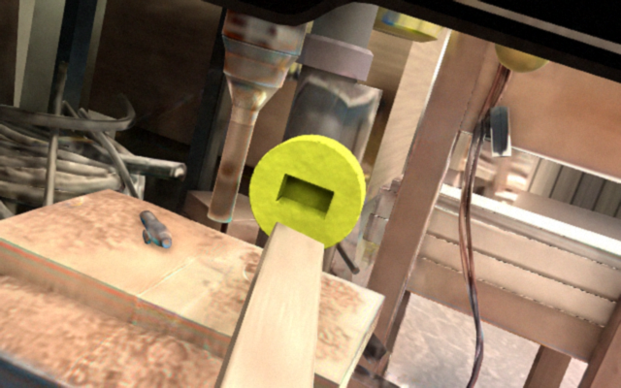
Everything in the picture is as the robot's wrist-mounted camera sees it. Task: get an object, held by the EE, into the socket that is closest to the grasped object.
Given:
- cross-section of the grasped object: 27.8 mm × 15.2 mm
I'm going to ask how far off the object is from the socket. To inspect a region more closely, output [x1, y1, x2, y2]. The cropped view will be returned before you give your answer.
[160, 150, 390, 380]
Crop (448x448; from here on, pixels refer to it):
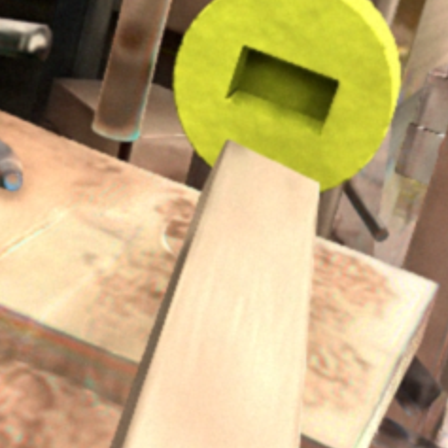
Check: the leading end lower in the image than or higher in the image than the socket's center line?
Lower
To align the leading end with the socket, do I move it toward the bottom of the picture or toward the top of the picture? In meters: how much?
Up, 0.0184 m
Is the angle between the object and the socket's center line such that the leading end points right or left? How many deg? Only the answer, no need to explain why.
Left, 6°
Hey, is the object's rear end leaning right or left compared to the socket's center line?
Right
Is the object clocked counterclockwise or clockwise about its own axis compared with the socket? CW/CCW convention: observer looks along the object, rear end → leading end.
Clockwise
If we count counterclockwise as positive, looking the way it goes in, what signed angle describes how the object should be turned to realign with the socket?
7°
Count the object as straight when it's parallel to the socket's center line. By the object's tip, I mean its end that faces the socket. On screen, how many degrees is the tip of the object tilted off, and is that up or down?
4°, up
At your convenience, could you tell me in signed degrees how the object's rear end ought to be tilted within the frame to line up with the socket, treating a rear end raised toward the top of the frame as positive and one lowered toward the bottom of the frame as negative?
+4°
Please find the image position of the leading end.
(261, 184)
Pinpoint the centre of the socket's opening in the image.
(281, 90)
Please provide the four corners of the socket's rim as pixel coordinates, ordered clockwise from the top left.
(243, 44), (340, 81), (320, 136), (224, 100)
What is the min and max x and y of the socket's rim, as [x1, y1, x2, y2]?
[224, 44, 340, 136]
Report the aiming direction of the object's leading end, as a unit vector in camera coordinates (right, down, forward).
[0.05, -0.27, 0.96]
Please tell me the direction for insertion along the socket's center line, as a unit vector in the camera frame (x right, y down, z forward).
[0.16, -0.20, 0.97]
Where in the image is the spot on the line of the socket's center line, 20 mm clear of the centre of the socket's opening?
(269, 105)
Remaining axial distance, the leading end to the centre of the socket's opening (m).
0.0343 m
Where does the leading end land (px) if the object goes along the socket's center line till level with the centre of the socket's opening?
(283, 150)
